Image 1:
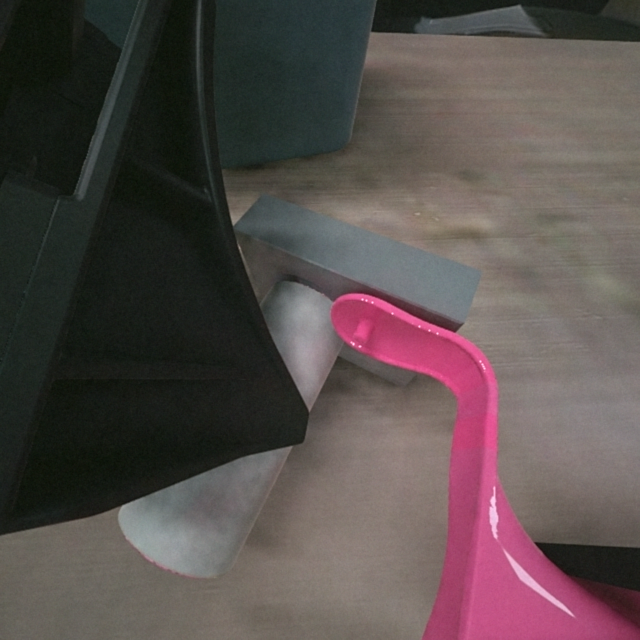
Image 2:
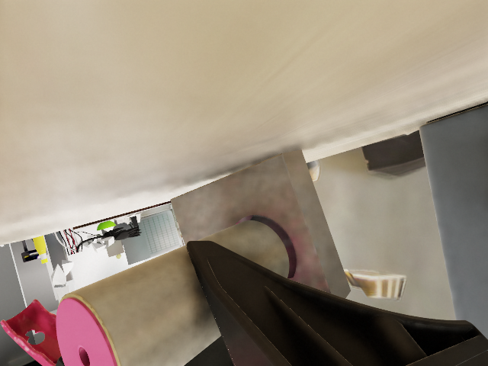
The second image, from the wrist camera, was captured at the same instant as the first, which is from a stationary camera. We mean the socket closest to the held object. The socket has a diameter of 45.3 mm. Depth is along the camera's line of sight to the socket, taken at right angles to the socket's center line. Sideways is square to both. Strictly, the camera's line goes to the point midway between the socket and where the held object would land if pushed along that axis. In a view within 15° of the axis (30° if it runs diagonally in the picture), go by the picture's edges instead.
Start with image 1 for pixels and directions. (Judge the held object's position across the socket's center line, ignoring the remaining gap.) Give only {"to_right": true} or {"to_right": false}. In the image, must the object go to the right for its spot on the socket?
{"to_right": false}
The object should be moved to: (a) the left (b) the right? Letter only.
a
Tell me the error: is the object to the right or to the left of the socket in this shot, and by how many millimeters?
To the right, 1.4 millimeters
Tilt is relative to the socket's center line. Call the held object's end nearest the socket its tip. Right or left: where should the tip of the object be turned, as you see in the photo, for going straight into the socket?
right
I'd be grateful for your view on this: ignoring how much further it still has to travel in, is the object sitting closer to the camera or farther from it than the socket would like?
closer
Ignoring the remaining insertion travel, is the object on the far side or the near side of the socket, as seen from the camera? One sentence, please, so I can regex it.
It is on the near side.
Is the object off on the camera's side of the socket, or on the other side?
the camera's side
